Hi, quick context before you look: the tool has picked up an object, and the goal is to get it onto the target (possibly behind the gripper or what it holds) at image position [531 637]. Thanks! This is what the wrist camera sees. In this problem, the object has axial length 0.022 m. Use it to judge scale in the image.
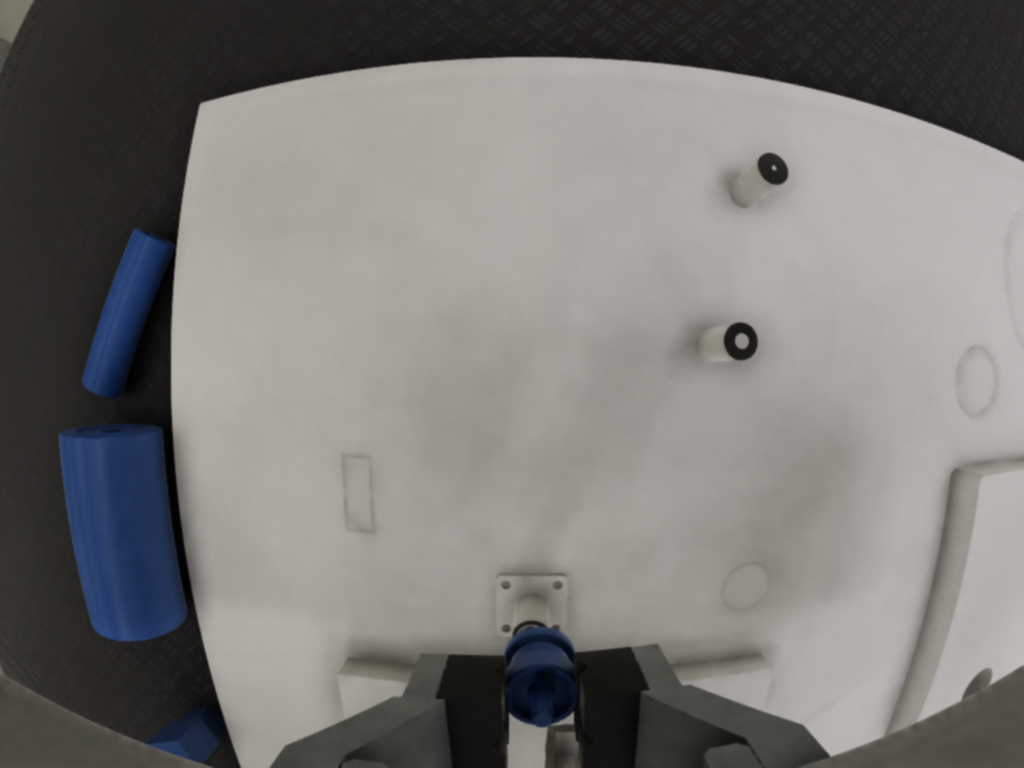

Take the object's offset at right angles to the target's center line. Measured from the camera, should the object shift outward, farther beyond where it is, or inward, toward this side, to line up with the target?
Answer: Outward

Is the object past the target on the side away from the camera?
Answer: No

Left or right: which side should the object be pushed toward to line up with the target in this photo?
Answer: left

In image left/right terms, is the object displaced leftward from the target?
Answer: No

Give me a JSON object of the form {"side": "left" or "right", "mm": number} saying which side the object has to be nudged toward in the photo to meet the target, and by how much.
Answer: {"side": "left", "mm": 1.6}

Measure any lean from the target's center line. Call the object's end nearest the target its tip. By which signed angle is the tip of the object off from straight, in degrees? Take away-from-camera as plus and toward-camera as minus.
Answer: +4°

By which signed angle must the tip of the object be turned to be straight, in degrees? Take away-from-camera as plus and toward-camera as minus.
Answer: -4°
